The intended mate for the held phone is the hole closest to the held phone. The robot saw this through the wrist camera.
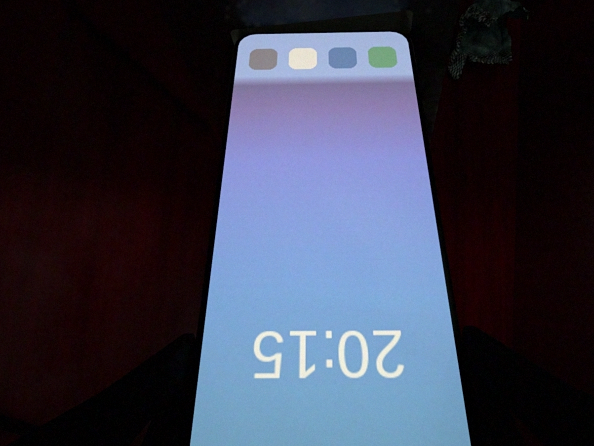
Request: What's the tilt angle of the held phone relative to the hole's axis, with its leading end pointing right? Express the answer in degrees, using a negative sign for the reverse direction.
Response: 0.6
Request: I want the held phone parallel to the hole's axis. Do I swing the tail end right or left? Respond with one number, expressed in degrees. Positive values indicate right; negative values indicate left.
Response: 0.6
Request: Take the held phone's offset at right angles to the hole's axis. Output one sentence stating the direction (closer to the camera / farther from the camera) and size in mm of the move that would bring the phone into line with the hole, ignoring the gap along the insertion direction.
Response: Move it 2 mm closer to the camera.
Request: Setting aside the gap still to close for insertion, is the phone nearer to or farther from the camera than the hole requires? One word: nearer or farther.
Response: farther
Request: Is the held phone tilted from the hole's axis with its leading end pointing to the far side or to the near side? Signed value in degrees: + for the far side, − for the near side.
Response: -4.7
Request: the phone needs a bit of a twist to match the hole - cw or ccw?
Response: ccw
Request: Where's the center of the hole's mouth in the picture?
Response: [320, 31]
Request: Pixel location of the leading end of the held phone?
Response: [322, 37]
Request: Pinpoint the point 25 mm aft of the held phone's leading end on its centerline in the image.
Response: [323, 79]
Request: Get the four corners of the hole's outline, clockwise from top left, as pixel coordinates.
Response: [229, 30], [413, 9], [410, 33], [236, 52]
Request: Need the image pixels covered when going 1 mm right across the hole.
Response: 2.3
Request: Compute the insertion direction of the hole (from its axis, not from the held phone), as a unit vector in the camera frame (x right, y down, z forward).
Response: [-0.01, -0.86, 0.51]
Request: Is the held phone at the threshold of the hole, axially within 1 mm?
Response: Yes
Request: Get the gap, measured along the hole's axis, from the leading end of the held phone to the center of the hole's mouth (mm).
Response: 1
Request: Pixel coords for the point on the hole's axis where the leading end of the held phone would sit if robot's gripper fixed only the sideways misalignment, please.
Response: [320, 32]
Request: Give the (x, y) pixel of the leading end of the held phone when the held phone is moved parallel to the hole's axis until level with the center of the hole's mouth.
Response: [322, 36]
